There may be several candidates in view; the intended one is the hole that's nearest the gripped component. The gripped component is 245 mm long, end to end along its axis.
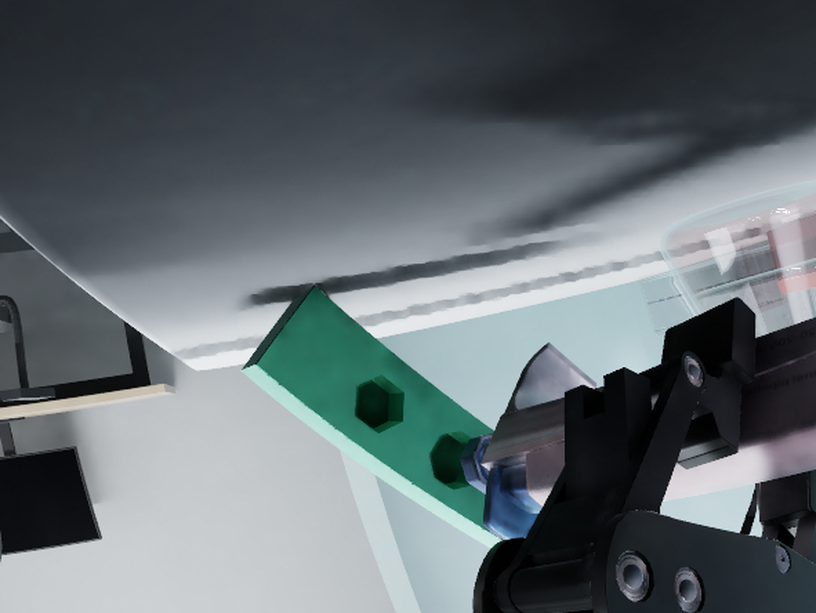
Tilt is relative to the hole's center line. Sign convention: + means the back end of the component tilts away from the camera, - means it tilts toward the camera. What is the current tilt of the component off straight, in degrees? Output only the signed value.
+8.0
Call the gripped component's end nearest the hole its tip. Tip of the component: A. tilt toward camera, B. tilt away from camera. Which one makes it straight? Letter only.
B
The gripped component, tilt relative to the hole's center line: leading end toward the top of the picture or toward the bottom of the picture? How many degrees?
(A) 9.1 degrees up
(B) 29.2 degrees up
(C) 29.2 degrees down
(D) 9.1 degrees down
D
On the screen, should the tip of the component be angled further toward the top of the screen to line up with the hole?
Yes
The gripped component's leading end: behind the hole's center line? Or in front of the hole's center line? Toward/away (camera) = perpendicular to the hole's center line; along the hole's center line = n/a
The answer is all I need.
in front
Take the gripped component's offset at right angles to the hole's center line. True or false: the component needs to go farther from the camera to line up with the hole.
True
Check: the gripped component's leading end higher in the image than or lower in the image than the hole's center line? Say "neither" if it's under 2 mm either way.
neither
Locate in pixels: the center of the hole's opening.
(457, 460)
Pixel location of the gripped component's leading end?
(484, 464)
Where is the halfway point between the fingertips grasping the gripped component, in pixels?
(753, 370)
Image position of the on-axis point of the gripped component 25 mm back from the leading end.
(537, 454)
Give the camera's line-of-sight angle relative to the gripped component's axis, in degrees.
36.6
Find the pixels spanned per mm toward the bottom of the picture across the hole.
2.9
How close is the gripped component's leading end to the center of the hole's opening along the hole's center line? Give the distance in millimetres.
23.5 mm
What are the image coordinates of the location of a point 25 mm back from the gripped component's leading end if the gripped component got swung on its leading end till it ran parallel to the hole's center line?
(527, 467)
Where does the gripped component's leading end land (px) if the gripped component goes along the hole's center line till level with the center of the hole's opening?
(452, 461)
